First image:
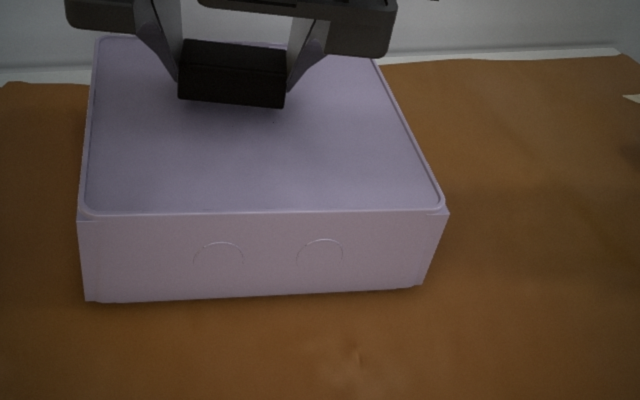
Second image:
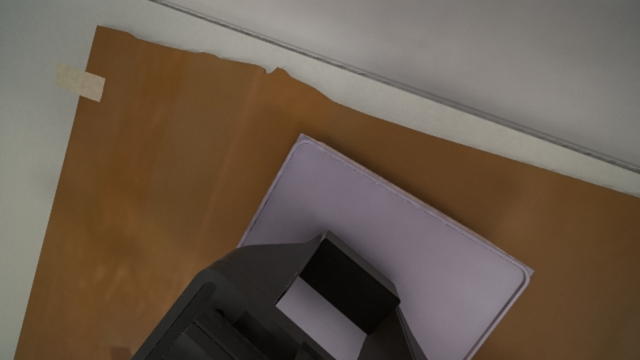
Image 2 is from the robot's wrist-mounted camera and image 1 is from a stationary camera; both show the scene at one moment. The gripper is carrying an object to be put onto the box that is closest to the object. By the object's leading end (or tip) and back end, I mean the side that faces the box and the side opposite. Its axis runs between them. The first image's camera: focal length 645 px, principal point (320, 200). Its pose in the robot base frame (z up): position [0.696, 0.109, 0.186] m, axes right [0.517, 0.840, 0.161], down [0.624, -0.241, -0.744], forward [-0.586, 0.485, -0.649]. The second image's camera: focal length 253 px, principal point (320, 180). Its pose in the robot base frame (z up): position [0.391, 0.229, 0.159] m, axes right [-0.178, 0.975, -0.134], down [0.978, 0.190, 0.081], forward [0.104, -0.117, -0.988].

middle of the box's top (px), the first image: (255, 114)
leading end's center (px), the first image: (232, 91)
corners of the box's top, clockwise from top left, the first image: (99, 37), (366, 50), (444, 207), (82, 214)
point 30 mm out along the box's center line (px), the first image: (261, 58)
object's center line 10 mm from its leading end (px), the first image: (233, 73)
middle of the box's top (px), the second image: (350, 297)
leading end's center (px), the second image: (347, 272)
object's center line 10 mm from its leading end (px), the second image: (347, 279)
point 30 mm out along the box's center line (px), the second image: (349, 330)
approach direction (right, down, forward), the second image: [0.13, -0.08, 0.99]
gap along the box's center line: 3.2 mm
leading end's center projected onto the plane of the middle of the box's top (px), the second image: (347, 269)
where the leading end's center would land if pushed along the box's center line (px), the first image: (231, 97)
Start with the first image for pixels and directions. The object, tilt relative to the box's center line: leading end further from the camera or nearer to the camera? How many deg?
1° nearer
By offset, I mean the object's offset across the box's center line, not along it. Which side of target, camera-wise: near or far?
Far.
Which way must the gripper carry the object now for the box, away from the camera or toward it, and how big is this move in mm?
Toward the camera, 12.2 mm.
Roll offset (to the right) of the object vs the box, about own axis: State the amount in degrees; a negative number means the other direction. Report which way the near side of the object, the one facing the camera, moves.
-8
